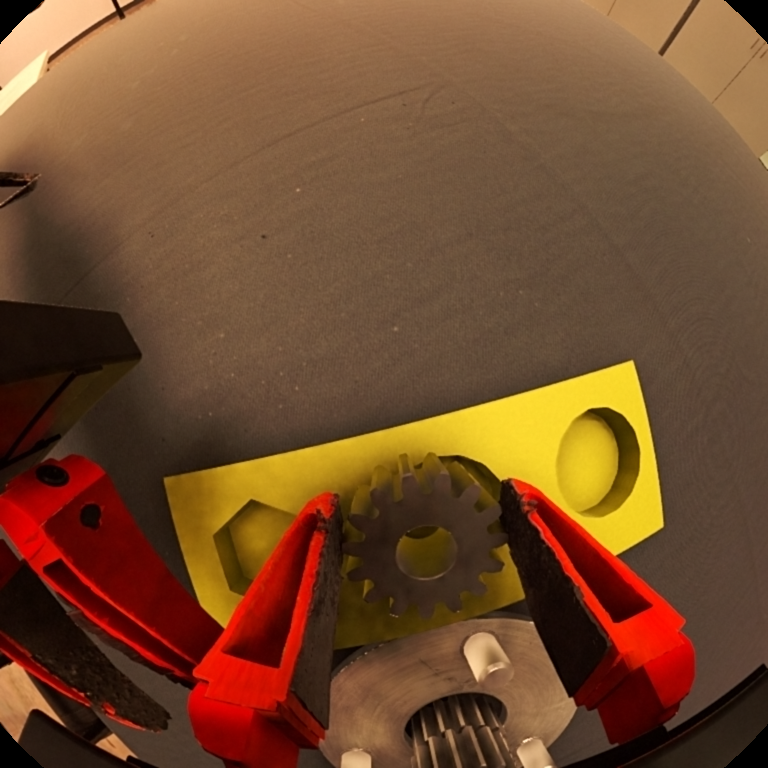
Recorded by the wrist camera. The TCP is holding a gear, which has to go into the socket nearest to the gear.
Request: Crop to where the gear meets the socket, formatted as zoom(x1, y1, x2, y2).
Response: zoom(220, 340, 570, 690)
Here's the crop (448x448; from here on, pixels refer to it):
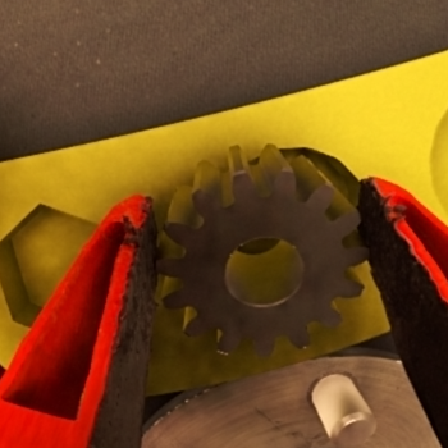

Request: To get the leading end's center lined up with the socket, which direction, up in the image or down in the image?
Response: Down

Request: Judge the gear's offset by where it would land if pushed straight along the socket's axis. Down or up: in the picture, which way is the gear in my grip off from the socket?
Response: up

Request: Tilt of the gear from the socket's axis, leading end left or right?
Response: Right

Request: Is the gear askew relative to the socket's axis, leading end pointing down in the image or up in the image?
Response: Up

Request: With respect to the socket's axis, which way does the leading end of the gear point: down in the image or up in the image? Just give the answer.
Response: Up
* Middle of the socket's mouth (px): (293, 228)
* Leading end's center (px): (254, 226)
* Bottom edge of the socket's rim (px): (291, 303)
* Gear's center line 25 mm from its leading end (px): (264, 271)
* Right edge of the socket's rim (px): (370, 222)
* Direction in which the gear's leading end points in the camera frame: [0.01, 0.01, 1.00]
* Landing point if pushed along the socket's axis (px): (251, 221)
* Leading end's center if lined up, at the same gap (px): (298, 233)
